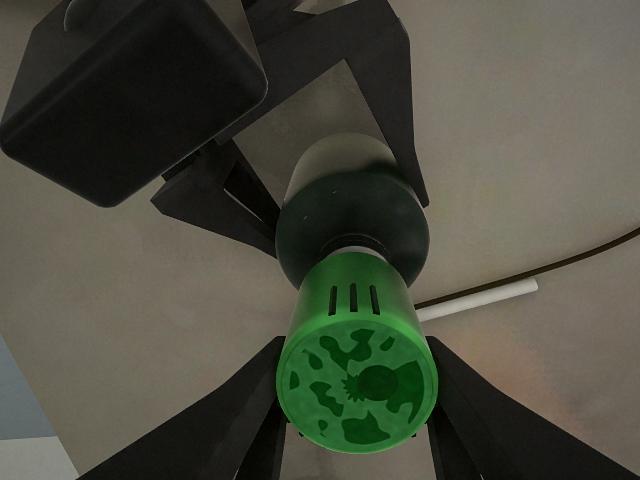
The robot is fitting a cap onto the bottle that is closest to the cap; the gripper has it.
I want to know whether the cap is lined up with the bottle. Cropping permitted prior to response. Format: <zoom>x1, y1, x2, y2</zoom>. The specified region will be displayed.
<zoom>230, 190, 520, 480</zoom>
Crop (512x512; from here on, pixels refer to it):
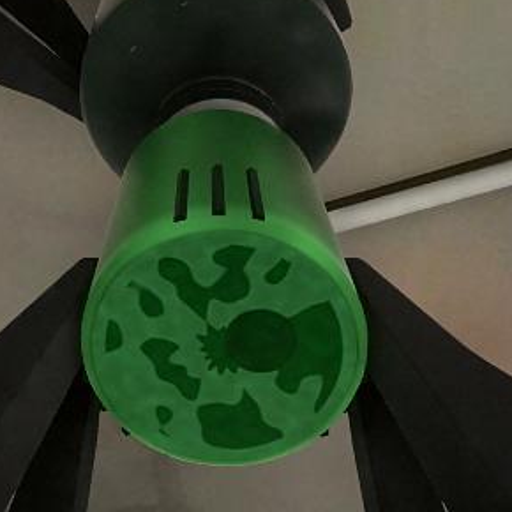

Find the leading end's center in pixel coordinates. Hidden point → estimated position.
[217, 202]

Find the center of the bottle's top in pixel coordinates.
[219, 161]

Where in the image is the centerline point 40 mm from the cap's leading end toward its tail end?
[221, 328]

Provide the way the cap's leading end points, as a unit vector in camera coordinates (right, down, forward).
[0.06, -0.27, 0.96]

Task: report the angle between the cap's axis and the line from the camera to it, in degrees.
24°

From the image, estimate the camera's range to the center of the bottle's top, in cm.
14.1 cm

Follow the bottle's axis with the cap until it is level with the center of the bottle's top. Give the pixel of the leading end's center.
[216, 186]

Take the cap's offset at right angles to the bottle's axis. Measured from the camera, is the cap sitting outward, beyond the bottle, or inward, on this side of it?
Outward

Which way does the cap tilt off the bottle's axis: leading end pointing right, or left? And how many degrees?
right, 1°

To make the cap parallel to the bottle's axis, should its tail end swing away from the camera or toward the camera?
away

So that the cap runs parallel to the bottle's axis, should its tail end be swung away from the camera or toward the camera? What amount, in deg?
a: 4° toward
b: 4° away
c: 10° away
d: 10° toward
c

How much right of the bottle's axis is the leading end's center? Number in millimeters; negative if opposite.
-1

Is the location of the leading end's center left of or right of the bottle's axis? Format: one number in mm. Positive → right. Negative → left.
-1
